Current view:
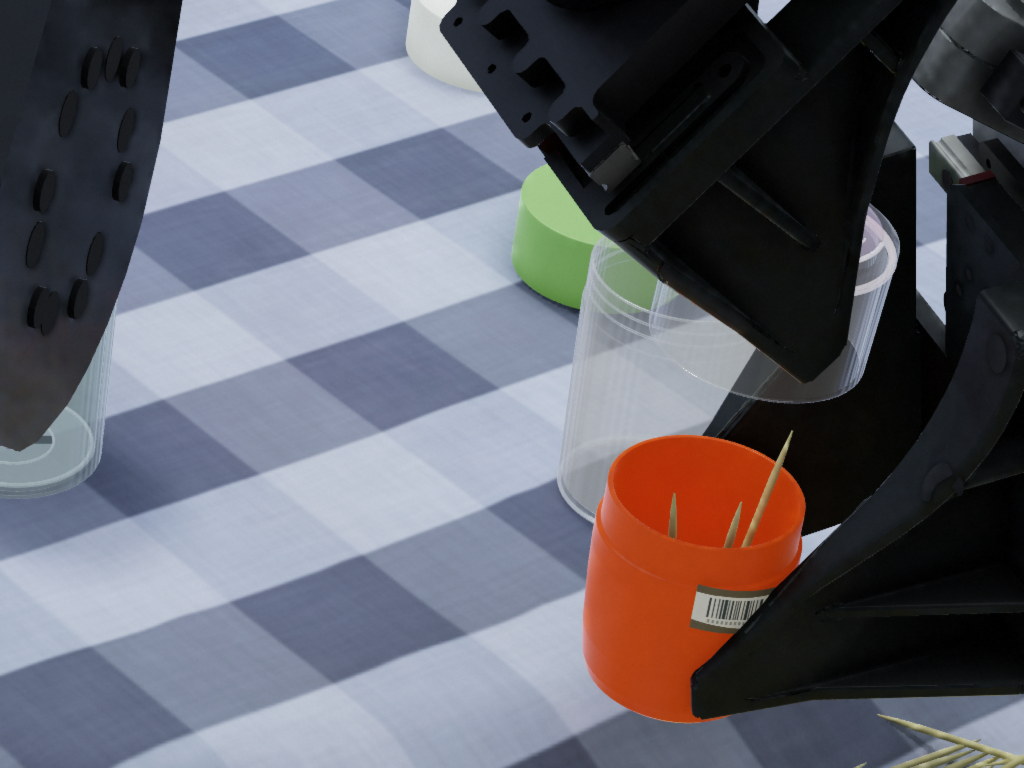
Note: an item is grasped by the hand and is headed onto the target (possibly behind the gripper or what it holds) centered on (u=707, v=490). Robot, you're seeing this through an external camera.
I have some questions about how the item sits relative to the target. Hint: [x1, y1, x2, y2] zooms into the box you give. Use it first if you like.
[470, 240, 900, 670]
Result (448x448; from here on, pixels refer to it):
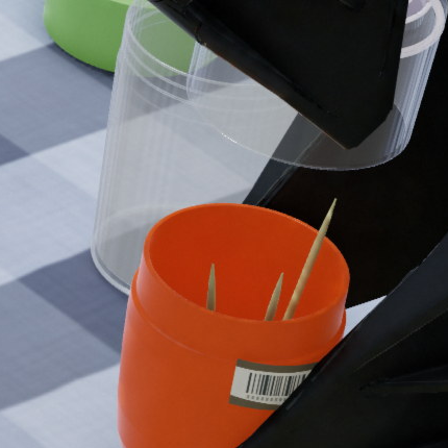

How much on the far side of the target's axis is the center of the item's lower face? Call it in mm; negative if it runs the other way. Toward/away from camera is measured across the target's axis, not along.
2.8

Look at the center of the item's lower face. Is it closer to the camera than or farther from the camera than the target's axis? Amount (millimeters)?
2.8 mm farther

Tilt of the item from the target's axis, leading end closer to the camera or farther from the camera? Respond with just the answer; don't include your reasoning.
closer

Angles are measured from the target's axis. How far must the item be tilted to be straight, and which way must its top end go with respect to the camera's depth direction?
2.4 degrees, top end toward the camera

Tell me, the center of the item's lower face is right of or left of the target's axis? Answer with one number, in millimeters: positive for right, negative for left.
4.3

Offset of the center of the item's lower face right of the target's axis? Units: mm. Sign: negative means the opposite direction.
4.3

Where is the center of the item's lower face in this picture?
[298, 108]

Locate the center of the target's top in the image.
[246, 261]

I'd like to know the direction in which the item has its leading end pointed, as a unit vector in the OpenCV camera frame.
[-0.20, 0.84, 0.51]

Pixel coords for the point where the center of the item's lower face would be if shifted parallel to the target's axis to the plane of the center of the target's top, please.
[268, 258]

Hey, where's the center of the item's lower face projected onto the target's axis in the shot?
[276, 111]
